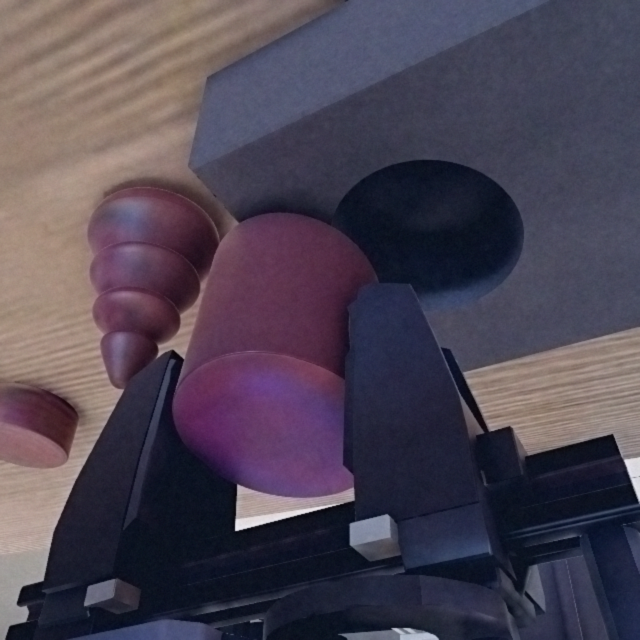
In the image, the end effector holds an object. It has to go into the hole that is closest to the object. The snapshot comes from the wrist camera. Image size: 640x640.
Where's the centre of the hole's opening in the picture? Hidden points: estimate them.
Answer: (426, 245)
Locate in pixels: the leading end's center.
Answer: (297, 289)
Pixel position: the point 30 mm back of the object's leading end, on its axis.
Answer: (288, 393)
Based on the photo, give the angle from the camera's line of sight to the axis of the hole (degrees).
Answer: 47 deg
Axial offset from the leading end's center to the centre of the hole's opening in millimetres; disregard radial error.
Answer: 5 mm
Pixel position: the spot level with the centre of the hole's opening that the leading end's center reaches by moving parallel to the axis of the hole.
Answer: (298, 272)
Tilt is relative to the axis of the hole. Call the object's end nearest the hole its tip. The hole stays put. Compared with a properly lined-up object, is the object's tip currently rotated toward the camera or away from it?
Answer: The tip is rotated 10° away from the camera.
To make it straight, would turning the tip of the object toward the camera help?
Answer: Yes
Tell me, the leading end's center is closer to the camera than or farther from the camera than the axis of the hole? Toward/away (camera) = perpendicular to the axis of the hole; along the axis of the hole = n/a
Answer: Farther
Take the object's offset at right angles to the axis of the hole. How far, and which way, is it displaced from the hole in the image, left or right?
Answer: 28 mm left
